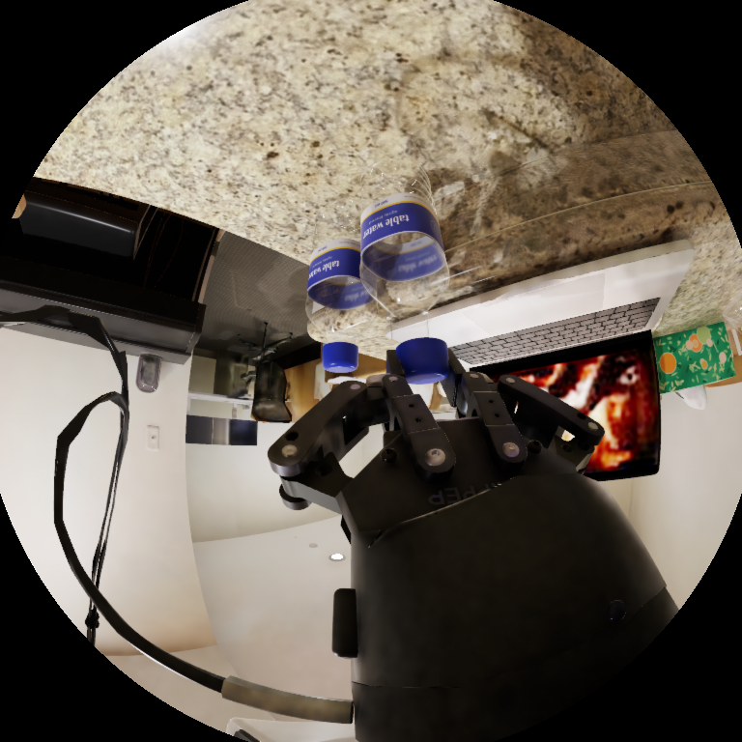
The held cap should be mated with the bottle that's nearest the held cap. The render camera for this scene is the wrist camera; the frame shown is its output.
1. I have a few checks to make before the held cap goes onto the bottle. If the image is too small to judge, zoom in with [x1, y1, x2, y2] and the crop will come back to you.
[390, 280, 510, 400]
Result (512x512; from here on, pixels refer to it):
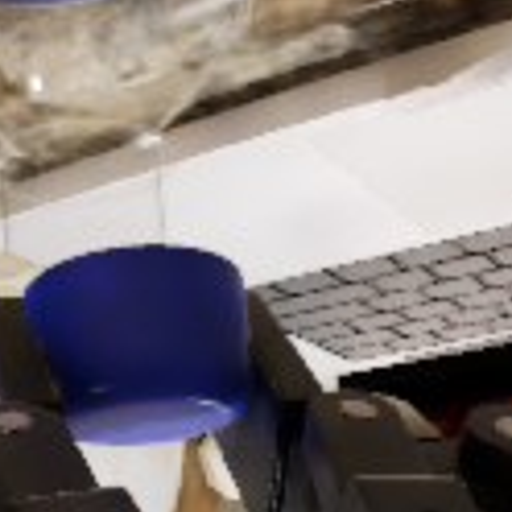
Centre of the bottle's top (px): [85, 248]
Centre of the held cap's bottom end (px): [133, 287]
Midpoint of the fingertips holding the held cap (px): [120, 352]
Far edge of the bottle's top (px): [88, 273]
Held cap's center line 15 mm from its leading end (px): [142, 389]
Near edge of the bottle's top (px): [81, 219]
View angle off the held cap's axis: 68.4°
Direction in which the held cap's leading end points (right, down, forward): [-0.02, -0.95, 0.30]
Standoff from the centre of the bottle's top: 11.2 mm
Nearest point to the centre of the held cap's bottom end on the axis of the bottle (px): [89, 317]
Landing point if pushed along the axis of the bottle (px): [127, 214]
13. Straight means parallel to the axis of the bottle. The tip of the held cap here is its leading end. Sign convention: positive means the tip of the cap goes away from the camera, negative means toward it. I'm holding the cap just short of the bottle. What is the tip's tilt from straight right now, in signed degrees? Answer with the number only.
4.4
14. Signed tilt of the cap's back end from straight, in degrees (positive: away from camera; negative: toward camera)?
-4.4°
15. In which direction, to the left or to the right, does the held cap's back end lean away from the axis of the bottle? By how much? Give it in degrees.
1.3° right
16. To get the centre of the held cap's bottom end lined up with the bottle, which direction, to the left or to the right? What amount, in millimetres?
6.7 mm left
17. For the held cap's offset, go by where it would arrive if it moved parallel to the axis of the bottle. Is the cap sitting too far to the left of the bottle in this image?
No
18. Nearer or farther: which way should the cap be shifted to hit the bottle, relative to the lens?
Farther
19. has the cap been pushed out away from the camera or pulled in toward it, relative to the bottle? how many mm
pulled in toward the camera, 13.9 mm
